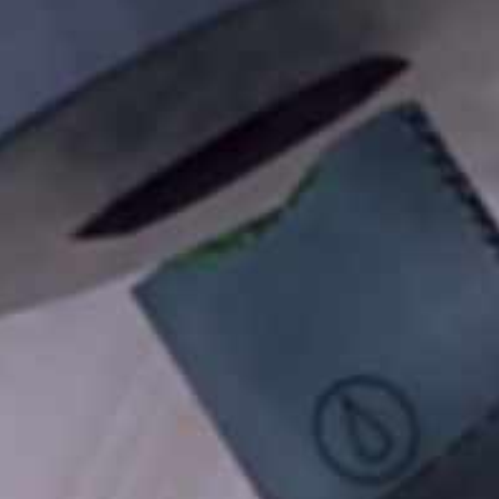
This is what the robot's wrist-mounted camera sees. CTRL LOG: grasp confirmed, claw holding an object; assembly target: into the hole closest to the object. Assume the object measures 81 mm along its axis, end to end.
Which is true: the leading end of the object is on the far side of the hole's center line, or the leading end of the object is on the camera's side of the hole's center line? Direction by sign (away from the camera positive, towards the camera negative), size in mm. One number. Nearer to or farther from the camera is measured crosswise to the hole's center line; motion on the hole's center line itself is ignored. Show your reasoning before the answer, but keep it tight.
Leading end at (273, 196), hole at (240, 152)
Gap along the axis ≈ 3.6 mm
Pushed straight in, it lands at (250, 150)
Its miss has a component of 3.3 px away from the camera
Scale that way ≈ 3.13 px/mm
Offset = 3.3 / 3.13 = 1.1 mm
Answer: 1.1

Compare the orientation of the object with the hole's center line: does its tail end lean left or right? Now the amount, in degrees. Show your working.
Leading end at (273, 196)
20 mm back along its center line: (427, 435)
If it were straight, that would be at (401, 451)
The difference has a component of 30.1 px right
At about 14.33 px/mm, that's 30.1 / 14.33 = 2.1 mm
Its tail end leans asin(2.1 / 20) = 6° that way, so its leading end points left
Answer: right, 6 degrees

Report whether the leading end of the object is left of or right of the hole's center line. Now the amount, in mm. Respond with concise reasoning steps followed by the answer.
Leading end at (273, 196), hole at (240, 152)
Gap along the axis ≈ 3.6 mm
Pushed straight in, it lands at (250, 150)
Its miss has a component of 9.9 px right
Scale that way ≈ 14.25 px/mm
Offset = 9.9 / 14.25 = 0.7 mm
Answer: right, 0.7 mm

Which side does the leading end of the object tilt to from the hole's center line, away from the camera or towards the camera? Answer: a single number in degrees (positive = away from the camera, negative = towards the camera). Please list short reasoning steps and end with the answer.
If it were straight, the object would be seen about 80° from end-on
It's seen about 83° from end-on
Its tail end leans 83 - 80 = 3° away from the camera, so its leading end points towards the camera
Answer: -3
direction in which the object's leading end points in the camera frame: [-0.54, -0.84, 0.01]
